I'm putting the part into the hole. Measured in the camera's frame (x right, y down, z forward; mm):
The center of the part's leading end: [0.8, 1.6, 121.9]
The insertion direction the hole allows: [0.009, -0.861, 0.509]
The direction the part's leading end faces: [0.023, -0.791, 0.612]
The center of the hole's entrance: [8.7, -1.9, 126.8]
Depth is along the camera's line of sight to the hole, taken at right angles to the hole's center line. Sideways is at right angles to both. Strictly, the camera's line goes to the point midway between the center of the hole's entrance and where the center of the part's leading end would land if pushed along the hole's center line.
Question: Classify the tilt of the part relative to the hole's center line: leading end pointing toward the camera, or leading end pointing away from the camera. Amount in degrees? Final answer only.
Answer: 7° away
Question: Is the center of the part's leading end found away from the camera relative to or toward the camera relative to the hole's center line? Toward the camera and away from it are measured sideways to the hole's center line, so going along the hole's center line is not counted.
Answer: toward
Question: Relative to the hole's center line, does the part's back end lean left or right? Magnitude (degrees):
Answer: 1° left
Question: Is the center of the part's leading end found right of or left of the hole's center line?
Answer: left
